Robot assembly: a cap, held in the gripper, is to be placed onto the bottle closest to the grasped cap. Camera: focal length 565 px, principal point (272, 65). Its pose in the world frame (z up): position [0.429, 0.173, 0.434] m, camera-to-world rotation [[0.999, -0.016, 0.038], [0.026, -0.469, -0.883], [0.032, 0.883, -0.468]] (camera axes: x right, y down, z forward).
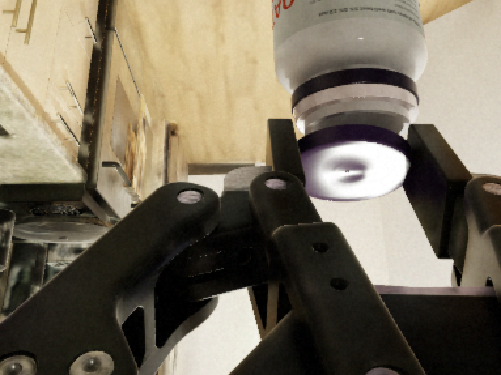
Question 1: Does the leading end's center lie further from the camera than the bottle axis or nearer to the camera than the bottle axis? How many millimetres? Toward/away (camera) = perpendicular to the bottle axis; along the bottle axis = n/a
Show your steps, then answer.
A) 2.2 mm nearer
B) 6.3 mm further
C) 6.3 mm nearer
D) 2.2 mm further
Leading end at (348, 159), bottle at (357, 130)
Gap along the axis ≈ 8.0 mm
Pushed straight on, it lands at (345, 134)
Its miss has a component of 2.5 px further from the camera
Scale that way ≈ 1.16 px/mm
Offset = 2.5 / 1.16 = 2.2 mm
Answer: D
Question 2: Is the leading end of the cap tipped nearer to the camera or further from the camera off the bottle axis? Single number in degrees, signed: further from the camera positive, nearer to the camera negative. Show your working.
Leading end at (348, 159)
10 mm back along its center line: (351, 189)
If it were straight, that would be at (351, 191)
The difference has a component of 1.9 px nearer to the camera
At about 0.91 px/mm, that's 1.9 / 0.91 = 2.1 mm
Its back end leans asin(2.1 / 10) = 12° that way, so its leading end points further from the camera
Answer: +12
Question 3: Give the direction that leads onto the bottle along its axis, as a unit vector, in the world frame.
[0.00, 0.00, -1.00]
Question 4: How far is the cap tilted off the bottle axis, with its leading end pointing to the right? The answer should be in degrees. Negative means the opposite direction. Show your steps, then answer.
Leading end at (348, 159)
10 mm back along its center line: (351, 189)
If it were straight, that would be at (351, 191)
The difference has a component of 0.0 px to the left
At about 3.46 px/mm, that's 0.0 / 3.46 = 0.0 mm
Its back end leans asin(0.0 / 10) = 0° that way
Answer: 0
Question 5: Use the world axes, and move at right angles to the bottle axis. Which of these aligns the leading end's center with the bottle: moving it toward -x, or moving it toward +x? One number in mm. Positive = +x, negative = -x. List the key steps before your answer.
Move to the right ≈ 3.5 mm, along [0.98, 0.19, 0.00]
Move further from the camera ≈ -2.2 mm, along [0.19, -0.98, 0.00]
x: 3.5 × 0.98 + -2.2 × 0.19 = 3.0 mm
Answer: +3.0
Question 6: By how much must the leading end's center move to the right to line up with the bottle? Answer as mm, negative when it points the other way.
+3.5
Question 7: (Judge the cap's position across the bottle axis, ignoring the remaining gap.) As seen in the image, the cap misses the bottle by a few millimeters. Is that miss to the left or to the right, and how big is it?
To the left, 3.5 mm
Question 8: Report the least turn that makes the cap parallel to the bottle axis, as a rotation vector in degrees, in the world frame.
[12, 2, 0]
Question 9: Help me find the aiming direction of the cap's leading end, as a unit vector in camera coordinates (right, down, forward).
[0.00, -0.77, 0.64]
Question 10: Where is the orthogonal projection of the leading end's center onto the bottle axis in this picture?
(359, 155)
